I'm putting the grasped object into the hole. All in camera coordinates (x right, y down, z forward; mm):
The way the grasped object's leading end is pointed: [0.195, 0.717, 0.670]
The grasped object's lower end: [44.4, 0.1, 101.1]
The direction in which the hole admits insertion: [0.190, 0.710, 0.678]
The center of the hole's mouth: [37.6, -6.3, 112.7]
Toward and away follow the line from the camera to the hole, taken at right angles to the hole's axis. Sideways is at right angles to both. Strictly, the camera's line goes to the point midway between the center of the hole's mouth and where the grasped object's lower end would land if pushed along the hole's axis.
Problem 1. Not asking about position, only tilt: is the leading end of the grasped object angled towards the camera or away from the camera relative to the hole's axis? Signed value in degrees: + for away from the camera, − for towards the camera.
-1
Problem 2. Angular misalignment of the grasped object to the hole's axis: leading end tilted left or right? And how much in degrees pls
0°
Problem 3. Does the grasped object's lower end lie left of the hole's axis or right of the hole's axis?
Right
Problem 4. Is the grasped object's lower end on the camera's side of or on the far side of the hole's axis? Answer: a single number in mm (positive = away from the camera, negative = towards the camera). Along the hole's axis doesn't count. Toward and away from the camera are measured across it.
-10
